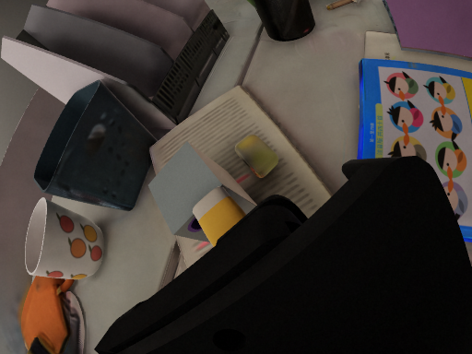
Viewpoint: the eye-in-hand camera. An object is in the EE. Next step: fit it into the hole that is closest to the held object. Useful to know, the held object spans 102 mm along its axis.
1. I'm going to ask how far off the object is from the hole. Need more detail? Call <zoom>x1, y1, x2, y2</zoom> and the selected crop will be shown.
<zoom>130, 110, 270, 250</zoom>
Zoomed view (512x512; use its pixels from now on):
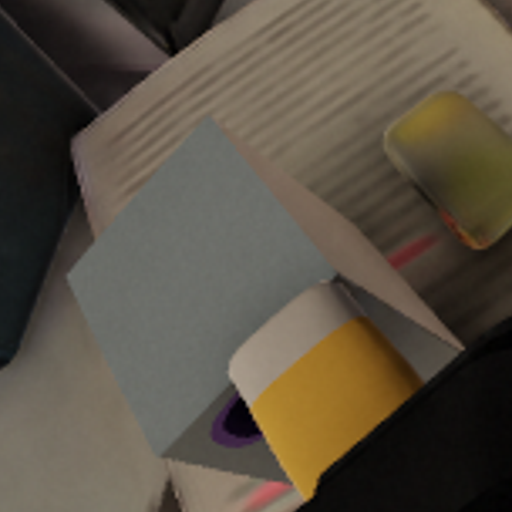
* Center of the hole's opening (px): [290, 381]
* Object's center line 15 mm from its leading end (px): [328, 391]
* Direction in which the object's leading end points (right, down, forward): [-0.57, -0.71, 0.40]
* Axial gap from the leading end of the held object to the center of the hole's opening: 0.0014 m
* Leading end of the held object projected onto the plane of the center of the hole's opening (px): [277, 319]
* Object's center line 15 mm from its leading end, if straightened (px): [325, 384]
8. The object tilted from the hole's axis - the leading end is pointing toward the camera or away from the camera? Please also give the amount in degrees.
11° toward
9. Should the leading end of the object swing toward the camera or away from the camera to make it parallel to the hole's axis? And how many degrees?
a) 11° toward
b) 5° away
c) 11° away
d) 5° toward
c
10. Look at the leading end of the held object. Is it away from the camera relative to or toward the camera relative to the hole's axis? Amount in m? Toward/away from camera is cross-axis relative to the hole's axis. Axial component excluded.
0.0197 m toward
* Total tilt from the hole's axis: 11°
